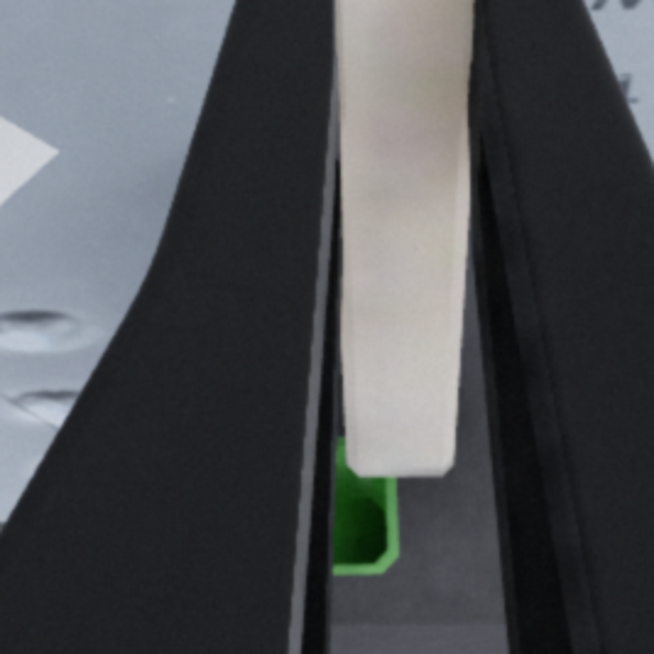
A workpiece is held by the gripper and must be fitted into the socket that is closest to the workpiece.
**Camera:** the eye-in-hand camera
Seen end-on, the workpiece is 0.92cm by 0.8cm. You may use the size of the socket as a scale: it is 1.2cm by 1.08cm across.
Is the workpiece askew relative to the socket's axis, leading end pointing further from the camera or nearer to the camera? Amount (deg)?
0.6° nearer
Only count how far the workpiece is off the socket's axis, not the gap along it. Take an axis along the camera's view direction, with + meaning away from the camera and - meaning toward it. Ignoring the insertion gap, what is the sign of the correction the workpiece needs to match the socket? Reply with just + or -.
-
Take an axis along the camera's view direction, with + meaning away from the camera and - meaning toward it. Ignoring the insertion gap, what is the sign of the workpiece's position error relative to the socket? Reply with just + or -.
+
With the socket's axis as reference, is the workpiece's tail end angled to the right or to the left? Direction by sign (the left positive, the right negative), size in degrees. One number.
0.3
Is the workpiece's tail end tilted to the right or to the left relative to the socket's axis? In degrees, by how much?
0.3° left
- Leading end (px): (399, 431)
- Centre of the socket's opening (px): (320, 504)
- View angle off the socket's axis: 17.7°
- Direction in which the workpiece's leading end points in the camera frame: [0.03, 0.58, 0.81]
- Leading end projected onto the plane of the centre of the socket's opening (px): (398, 477)
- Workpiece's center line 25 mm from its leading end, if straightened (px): (401, 321)
